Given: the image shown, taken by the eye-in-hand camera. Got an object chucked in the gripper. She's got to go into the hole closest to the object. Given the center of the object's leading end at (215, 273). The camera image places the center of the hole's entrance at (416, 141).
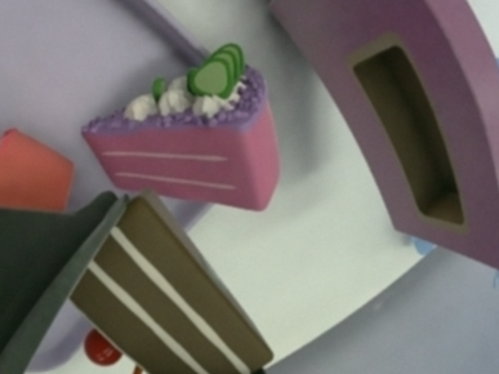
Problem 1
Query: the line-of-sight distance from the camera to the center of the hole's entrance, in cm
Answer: 11.5 cm

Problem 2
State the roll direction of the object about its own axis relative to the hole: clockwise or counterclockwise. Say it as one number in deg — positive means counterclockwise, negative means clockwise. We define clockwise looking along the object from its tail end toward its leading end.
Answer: -3

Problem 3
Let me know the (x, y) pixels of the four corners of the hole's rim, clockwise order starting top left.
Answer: (350, 66), (398, 42), (468, 228), (418, 214)

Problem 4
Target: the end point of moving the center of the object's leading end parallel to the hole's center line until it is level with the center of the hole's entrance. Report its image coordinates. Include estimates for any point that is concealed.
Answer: (408, 135)

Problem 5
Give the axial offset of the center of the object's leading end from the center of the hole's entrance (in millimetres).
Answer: 84.7 mm

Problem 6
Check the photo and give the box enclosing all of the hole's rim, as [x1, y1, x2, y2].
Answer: [350, 42, 468, 228]

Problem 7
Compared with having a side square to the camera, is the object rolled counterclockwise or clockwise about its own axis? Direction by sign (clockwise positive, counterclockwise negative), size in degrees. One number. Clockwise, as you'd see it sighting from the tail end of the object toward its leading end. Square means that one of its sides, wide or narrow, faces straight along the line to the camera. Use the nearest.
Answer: +23

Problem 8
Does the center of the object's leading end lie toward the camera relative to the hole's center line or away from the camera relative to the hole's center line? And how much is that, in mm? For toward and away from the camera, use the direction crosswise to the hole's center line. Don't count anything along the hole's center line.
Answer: Away, 1.5 mm

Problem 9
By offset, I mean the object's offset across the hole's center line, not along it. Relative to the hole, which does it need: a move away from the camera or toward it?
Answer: toward

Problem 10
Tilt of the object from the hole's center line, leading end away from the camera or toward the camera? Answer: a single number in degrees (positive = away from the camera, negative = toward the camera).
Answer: +1

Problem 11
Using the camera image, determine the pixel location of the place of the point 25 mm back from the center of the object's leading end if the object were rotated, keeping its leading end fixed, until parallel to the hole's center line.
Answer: (150, 317)
